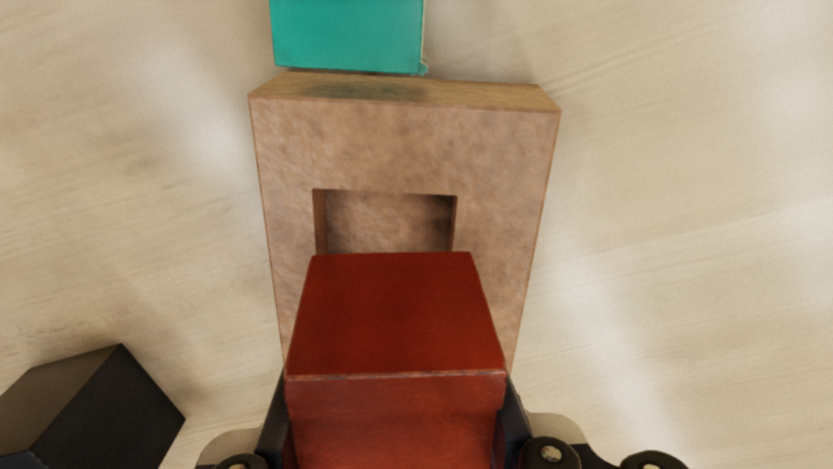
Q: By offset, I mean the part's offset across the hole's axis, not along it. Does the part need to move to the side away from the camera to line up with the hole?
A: No
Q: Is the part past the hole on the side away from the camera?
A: Yes
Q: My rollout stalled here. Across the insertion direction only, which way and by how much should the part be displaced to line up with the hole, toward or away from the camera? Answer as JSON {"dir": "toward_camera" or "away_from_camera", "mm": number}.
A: {"dir": "toward_camera", "mm": 7.7}
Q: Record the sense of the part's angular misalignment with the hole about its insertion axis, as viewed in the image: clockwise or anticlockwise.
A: anticlockwise
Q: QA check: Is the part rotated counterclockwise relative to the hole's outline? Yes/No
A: Yes
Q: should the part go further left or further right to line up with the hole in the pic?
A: further left
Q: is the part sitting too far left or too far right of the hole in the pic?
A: too far right
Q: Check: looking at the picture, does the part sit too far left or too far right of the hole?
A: Too far right
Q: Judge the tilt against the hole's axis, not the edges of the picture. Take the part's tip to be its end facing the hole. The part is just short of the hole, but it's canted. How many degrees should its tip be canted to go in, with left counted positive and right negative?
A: -6°
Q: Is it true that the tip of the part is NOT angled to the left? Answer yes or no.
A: no
